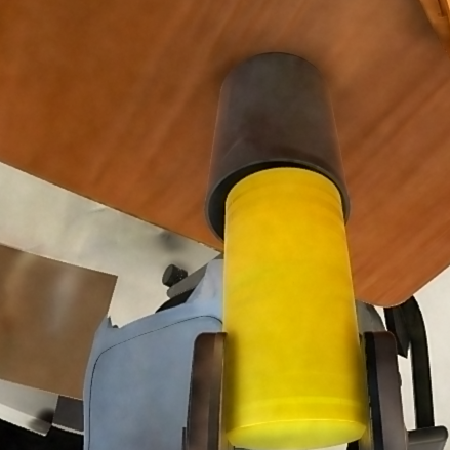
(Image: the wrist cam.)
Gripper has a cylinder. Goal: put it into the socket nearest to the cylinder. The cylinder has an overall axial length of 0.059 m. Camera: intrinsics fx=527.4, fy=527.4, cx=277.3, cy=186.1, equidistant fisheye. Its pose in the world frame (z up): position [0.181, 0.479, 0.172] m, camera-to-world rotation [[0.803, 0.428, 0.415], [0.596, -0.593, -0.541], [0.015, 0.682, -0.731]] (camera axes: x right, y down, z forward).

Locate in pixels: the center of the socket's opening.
(277, 214)
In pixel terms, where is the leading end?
(283, 205)
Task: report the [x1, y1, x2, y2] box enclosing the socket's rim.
[208, 161, 345, 257]
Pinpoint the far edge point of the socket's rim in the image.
(278, 258)
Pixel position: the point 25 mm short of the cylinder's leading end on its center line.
(288, 291)
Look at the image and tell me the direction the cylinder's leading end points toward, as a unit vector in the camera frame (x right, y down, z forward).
[-0.04, -0.77, 0.63]
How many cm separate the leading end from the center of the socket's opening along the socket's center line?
1.43 cm
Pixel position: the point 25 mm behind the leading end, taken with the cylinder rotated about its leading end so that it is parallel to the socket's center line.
(285, 283)
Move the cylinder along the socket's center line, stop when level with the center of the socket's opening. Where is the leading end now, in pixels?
(282, 168)
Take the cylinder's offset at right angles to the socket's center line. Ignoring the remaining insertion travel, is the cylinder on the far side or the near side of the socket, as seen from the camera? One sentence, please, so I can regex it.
It is on the near side.
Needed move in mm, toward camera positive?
-18.1 mm
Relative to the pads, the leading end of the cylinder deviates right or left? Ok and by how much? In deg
2 degrees left
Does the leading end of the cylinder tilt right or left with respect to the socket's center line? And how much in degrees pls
1 degree left
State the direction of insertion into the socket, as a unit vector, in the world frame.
[0.00, 0.00, -1.00]
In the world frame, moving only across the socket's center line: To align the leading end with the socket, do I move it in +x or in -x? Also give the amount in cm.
0.97 cm +x
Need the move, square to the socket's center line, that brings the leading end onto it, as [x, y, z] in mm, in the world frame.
[9.7, -15.4, 0.0]
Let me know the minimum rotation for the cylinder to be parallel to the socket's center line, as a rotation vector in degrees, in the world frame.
[-5, -6, 0]
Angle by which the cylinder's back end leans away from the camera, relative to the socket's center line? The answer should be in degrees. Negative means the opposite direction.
8
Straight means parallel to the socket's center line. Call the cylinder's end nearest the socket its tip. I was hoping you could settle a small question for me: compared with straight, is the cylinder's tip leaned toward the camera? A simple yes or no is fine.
Yes
